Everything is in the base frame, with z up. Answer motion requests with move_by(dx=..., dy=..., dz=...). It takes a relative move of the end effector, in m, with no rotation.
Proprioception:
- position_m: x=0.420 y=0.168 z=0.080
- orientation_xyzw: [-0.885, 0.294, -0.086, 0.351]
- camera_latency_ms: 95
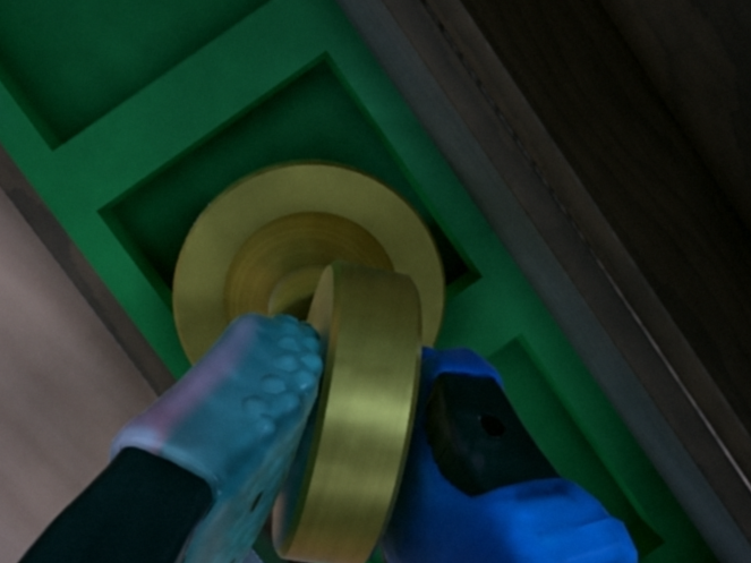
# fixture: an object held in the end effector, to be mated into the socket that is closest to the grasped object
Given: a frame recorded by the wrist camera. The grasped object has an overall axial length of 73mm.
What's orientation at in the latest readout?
[-0.885, 0.294, -0.086, 0.351]

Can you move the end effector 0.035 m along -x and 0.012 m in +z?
move_by(dx=-0.035, dy=0.000, dz=0.012)
